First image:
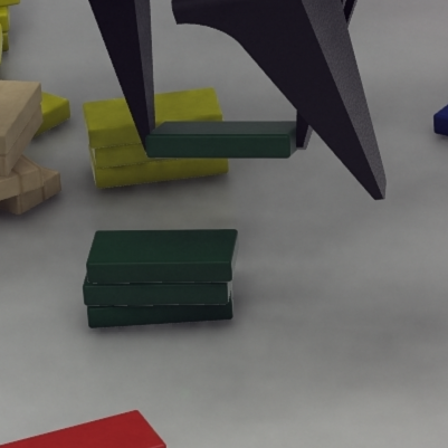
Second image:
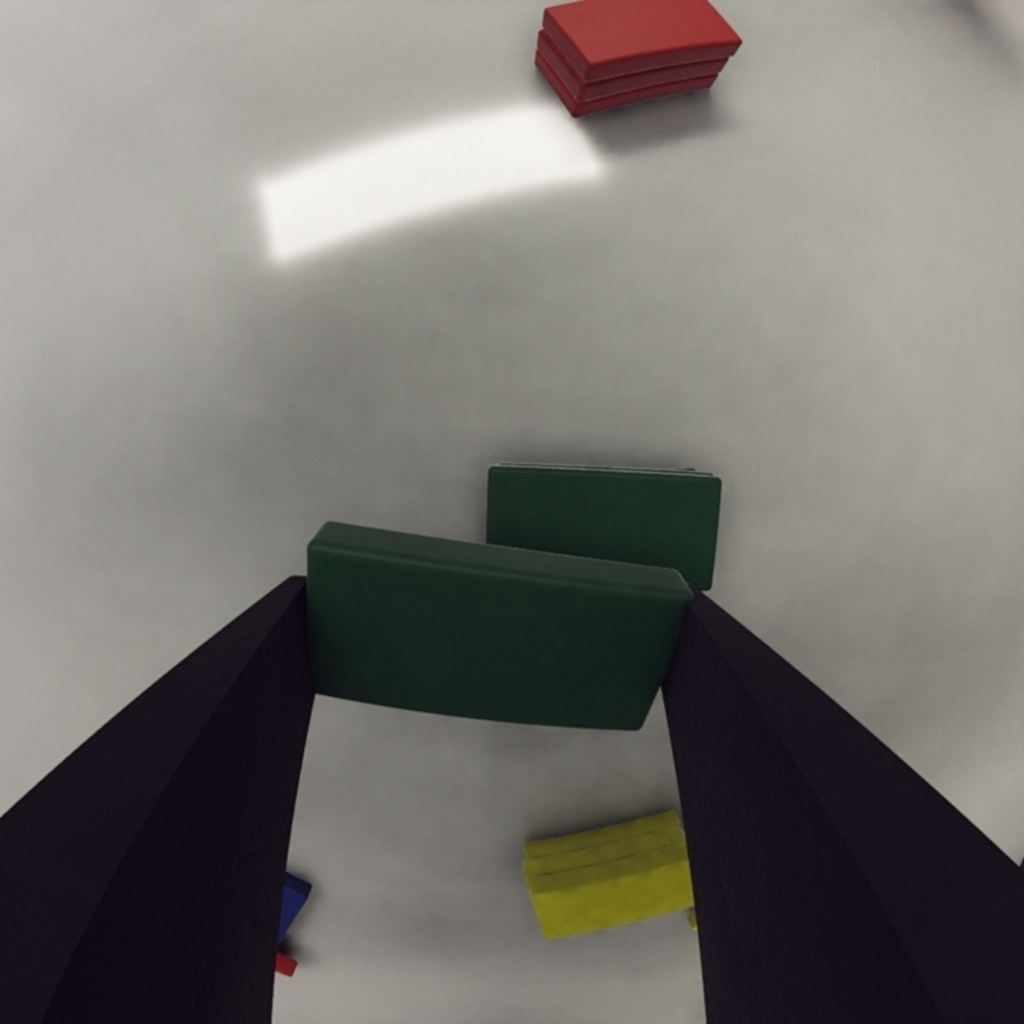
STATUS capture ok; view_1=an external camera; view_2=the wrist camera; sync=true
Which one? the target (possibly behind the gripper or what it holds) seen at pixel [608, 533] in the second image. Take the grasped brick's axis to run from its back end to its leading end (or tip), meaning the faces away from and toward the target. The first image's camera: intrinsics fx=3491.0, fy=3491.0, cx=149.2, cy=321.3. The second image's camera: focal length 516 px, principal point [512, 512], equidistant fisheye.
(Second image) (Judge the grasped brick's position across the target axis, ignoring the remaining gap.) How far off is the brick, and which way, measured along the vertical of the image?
6.3 mm toward the bottom
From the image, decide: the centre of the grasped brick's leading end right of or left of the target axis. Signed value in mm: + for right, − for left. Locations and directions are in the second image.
-19.9
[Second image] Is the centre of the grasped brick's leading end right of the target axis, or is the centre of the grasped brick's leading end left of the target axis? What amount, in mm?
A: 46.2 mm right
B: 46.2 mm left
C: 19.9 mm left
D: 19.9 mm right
C
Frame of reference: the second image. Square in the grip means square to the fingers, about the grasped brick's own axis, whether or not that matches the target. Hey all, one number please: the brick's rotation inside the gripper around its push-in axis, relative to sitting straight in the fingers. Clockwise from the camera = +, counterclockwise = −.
7°
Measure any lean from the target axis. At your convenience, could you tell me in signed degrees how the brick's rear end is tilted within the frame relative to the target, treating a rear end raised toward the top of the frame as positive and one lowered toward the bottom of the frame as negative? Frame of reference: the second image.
-14°
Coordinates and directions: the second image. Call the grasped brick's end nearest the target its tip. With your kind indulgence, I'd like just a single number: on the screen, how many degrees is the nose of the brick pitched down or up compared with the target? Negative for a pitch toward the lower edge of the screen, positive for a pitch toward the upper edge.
+14°
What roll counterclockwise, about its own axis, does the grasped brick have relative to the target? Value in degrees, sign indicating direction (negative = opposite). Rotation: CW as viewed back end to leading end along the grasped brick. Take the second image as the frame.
-7
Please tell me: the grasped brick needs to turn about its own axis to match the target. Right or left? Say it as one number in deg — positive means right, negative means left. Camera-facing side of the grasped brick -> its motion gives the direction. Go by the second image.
-7
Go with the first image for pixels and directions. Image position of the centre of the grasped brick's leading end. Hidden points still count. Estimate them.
[226, 151]
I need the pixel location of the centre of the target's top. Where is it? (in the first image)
[162, 245]
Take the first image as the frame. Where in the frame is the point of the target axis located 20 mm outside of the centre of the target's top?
[157, 183]
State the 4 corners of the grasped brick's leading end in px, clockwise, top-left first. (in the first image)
[145, 158], [164, 144], [305, 144], [289, 159]
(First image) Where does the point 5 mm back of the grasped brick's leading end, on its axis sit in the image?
[225, 134]
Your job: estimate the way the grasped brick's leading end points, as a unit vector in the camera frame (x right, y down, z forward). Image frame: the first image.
[0.05, 0.97, 0.24]
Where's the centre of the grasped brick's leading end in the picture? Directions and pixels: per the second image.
[492, 621]
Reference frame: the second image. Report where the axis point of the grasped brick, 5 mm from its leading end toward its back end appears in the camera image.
[492, 646]
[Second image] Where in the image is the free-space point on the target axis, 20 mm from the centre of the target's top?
[640, 558]
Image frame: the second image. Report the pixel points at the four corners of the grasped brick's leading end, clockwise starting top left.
[323, 516], [679, 567], [631, 699], [324, 662]
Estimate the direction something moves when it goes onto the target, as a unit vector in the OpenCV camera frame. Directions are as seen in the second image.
[-0.03, -0.13, 0.99]
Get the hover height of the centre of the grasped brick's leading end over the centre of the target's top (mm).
26.3 mm
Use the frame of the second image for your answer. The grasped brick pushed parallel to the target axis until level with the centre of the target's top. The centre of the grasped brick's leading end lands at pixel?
[492, 570]
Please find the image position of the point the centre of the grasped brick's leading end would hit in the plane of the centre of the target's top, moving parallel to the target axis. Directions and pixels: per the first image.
[231, 233]
